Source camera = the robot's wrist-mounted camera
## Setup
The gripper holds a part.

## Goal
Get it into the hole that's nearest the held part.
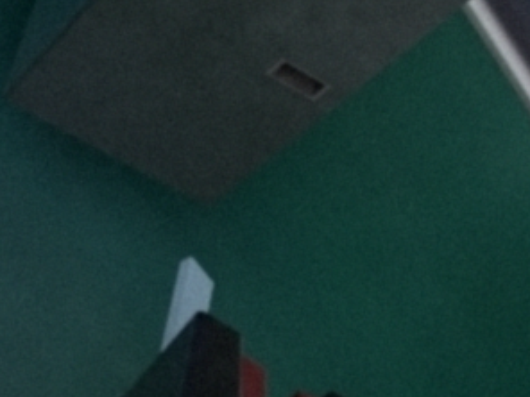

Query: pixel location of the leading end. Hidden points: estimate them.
(197, 272)
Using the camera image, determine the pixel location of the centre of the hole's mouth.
(298, 79)
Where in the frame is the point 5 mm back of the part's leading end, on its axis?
(190, 302)
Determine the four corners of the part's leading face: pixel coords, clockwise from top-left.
(180, 261), (191, 256), (213, 283), (203, 287)
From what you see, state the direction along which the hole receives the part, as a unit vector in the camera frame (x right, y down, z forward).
[0.21, -0.82, 0.54]
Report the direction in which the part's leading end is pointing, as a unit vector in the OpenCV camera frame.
[0.15, -0.64, 0.76]
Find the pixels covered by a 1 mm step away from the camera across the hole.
5.4
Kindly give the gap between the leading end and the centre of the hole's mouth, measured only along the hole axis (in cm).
2.95 cm
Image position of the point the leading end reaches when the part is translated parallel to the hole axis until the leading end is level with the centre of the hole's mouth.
(247, 69)
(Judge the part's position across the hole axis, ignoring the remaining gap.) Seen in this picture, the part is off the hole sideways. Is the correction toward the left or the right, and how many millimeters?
Toward the right, 6.2 mm
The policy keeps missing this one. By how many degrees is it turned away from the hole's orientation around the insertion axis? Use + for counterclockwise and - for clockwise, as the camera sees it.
-21.4°
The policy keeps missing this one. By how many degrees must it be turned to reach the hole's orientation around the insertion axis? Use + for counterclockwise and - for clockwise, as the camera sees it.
21.4°
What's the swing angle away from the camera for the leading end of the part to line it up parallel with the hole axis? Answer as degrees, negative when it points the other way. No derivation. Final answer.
-16.7
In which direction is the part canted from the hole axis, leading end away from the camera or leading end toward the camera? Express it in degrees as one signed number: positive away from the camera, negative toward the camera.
16.7
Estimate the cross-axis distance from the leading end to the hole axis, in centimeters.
0.62 cm
